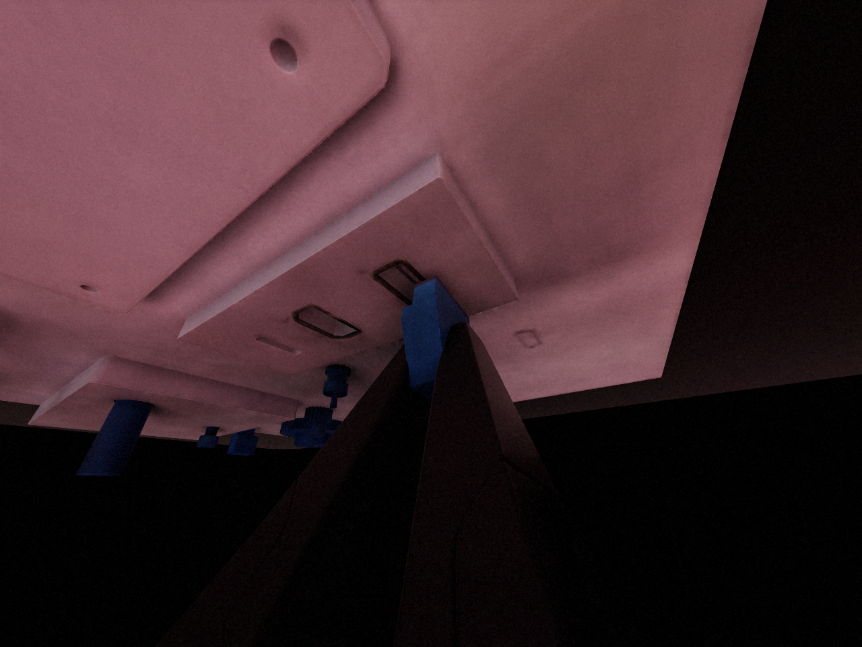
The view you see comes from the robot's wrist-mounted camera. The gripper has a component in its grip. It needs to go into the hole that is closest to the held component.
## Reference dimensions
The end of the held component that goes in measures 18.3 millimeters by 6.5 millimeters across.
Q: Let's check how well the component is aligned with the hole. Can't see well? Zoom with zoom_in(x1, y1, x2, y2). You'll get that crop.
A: zoom_in(390, 210, 590, 410)
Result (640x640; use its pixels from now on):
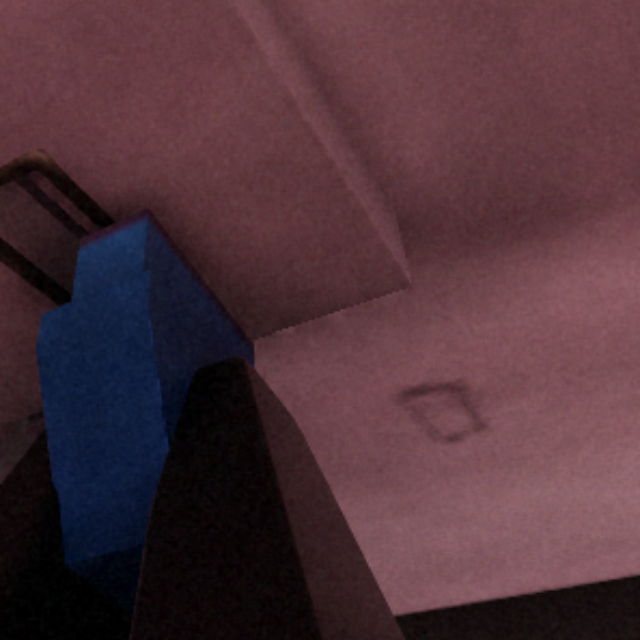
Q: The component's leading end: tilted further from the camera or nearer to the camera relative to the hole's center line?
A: further
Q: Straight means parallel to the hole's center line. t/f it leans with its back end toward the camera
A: true
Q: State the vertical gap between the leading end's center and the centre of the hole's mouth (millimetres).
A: 7.6 mm
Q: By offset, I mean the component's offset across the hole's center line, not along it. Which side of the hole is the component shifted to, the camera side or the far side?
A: The camera side, 3.4 mm.
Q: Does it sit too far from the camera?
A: No.
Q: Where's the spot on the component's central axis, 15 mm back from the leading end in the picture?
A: (165, 440)
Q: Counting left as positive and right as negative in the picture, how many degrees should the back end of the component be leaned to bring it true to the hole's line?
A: -5°
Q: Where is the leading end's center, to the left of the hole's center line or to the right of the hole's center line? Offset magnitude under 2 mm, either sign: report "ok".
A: right
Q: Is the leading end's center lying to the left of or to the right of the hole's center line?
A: right
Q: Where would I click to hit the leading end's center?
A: (172, 295)
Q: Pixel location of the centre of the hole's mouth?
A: (67, 251)
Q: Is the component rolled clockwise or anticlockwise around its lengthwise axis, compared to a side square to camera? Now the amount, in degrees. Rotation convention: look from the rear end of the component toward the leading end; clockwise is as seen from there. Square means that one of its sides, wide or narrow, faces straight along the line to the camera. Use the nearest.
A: anticlockwise, 32°
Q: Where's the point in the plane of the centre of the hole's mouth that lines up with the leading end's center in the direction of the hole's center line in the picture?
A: (167, 224)
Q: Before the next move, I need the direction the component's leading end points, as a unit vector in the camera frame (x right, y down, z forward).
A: [0.06, -0.76, 0.64]
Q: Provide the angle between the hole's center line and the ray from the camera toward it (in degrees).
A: 52°
